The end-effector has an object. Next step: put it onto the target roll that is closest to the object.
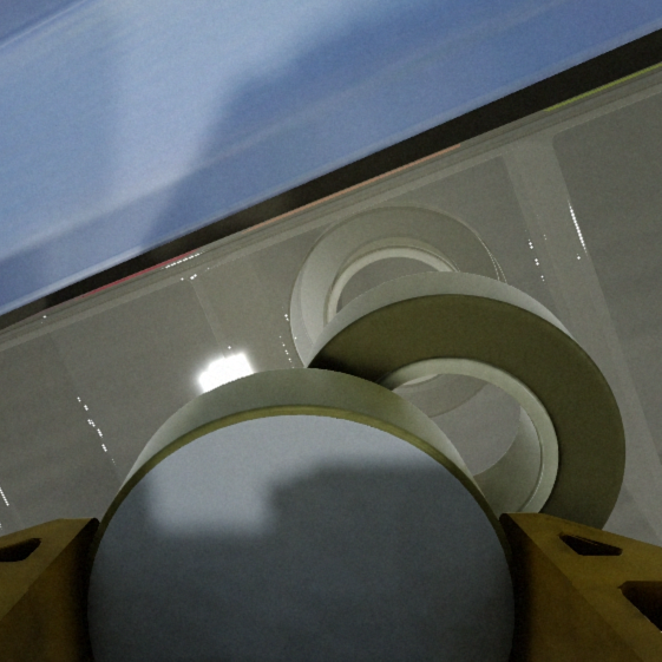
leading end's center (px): (299, 542)
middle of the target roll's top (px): (448, 458)
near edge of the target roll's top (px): (460, 294)
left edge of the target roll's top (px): (282, 443)
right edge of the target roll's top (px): (627, 474)
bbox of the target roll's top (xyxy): [282, 296, 626, 604]
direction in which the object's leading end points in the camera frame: [0.02, -0.14, 0.99]
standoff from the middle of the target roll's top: 14.5 mm
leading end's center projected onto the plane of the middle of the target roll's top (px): (311, 492)
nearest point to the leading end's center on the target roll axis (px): (455, 505)
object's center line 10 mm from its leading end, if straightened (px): (289, 586)

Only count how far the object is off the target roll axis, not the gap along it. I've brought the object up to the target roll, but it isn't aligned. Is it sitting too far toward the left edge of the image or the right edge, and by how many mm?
The left edge, 22.3 mm

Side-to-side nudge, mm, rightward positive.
22.3 mm

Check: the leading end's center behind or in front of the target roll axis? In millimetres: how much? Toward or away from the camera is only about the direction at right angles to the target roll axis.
8.7 mm behind

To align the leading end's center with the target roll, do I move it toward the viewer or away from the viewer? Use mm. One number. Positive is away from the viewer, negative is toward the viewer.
-8.7

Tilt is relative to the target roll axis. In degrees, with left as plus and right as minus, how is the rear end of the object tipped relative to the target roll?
-8°

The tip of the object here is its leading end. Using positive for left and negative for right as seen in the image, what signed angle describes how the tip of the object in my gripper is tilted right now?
8°

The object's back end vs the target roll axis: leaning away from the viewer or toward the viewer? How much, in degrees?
5° toward
